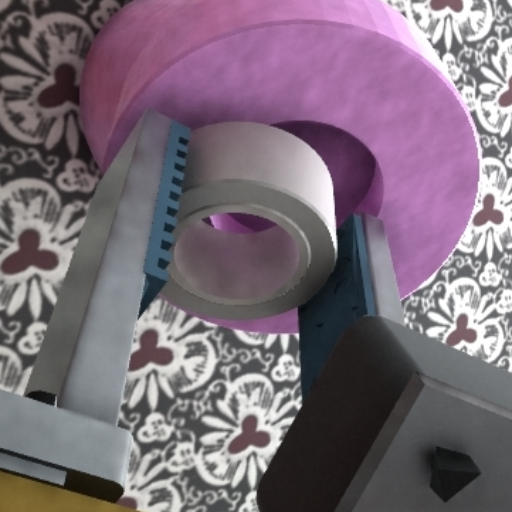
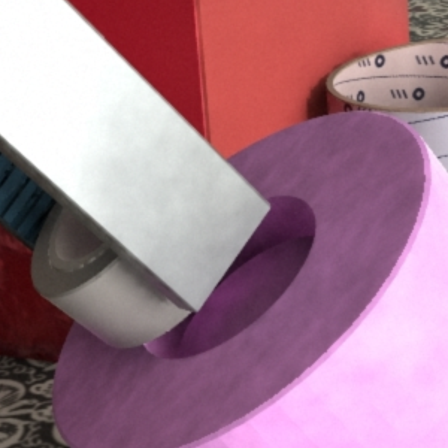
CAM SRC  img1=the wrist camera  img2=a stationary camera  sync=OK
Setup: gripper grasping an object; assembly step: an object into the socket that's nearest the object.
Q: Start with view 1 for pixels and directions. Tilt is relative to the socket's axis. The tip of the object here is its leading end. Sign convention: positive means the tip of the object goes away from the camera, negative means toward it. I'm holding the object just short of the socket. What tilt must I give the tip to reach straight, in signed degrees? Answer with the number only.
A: 6
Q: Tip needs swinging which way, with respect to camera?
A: Away from the camera.
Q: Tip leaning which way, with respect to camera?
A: Toward the camera.
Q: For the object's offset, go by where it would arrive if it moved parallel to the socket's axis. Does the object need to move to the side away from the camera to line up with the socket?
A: Yes
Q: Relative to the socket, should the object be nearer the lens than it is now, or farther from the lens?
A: Farther
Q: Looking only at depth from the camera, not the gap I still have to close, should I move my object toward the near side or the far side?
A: Toward the far side.
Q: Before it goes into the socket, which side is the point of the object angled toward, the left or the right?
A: It's angled toward the right.
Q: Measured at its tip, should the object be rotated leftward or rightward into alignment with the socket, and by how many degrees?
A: Leftward, 4°
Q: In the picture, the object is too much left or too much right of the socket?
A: Too much left
